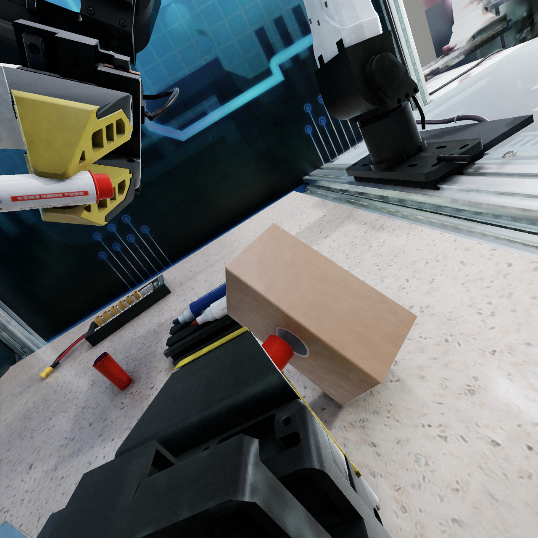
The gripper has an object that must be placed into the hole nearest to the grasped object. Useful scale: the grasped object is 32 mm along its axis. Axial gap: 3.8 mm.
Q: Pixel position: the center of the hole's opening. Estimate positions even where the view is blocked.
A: [292, 342]

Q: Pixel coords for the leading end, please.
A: [281, 345]

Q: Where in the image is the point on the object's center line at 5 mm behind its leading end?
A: [275, 352]

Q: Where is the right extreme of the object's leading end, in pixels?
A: [293, 355]

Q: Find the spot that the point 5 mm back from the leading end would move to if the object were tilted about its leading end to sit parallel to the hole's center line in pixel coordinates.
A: [275, 352]

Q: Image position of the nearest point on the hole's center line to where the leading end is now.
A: [287, 348]

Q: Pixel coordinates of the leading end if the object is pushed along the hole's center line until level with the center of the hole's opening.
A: [285, 339]

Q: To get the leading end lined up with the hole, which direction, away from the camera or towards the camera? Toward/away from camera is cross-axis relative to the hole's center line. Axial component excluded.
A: towards

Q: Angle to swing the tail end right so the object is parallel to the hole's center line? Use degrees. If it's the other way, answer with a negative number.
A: -1

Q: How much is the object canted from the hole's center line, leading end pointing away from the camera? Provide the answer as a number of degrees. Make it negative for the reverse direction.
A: 1
